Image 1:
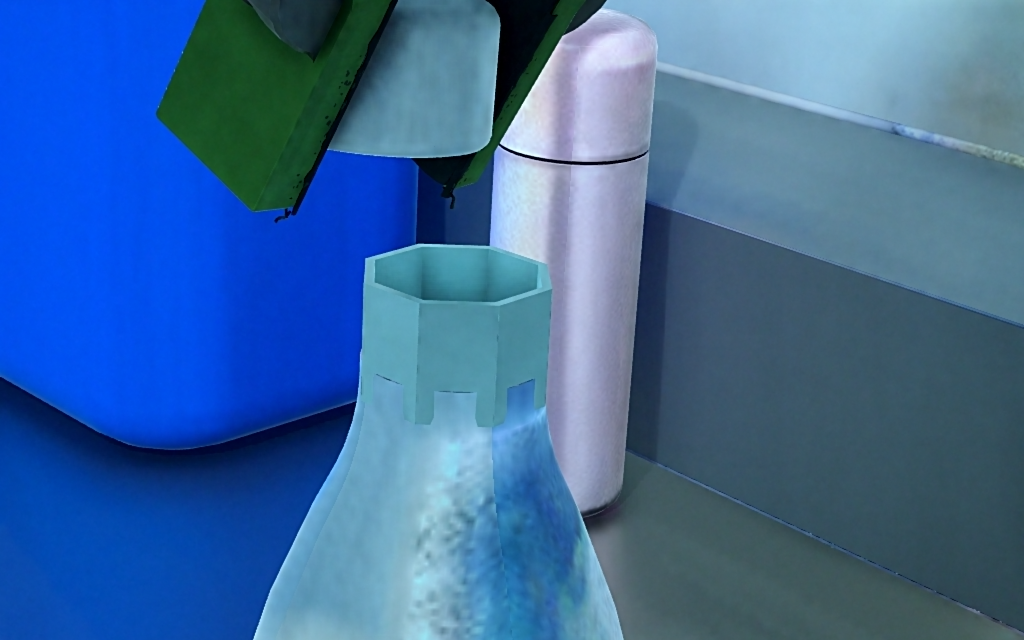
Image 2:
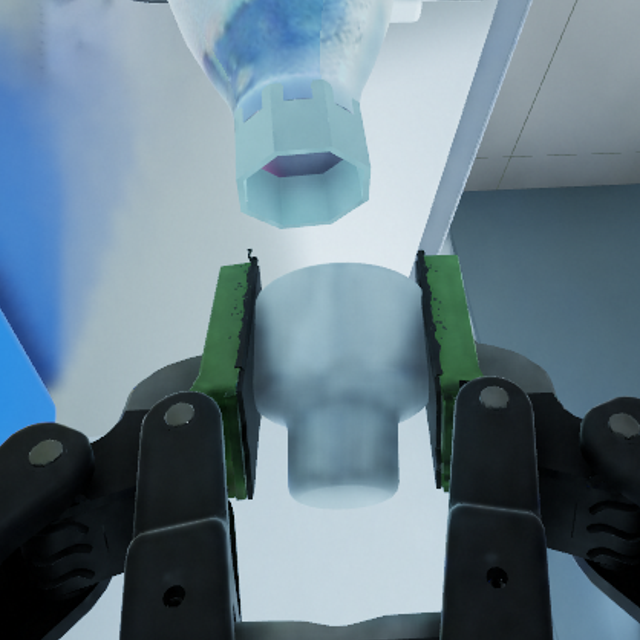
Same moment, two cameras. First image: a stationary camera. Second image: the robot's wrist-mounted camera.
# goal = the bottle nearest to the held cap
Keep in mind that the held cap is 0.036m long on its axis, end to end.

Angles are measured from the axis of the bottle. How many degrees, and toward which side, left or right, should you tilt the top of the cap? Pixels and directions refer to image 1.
3 degrees, left
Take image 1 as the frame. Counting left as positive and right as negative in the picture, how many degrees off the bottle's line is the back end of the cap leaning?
-3°
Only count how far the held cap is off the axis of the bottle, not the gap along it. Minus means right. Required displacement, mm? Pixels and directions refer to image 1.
-13.4 mm
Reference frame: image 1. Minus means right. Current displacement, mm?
13.4 mm
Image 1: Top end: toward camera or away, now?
away
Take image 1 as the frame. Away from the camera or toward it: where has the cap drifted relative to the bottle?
Away from it
